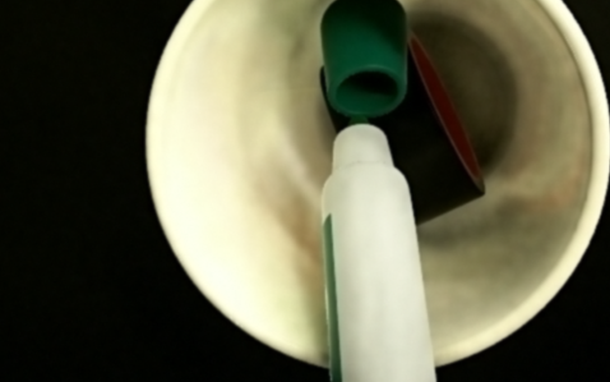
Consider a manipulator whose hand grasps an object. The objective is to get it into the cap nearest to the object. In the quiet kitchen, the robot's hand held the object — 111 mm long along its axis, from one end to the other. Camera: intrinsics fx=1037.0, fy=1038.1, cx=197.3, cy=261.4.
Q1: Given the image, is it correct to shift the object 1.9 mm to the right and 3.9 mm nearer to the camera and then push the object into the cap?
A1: Not yet. Tilt the object's tail end 3.4° to the left and 5.1° further from the camera, pivoting on its leading end. Then make that move, and guide it straight in.
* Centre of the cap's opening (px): [366, 93]
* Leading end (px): [358, 119]
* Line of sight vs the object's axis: 42.4°
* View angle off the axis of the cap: 46.1°
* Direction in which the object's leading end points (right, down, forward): [0.04, -0.76, 0.64]
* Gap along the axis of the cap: 3.8 mm
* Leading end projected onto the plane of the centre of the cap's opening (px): [358, 106]
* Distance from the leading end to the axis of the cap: 4.3 mm
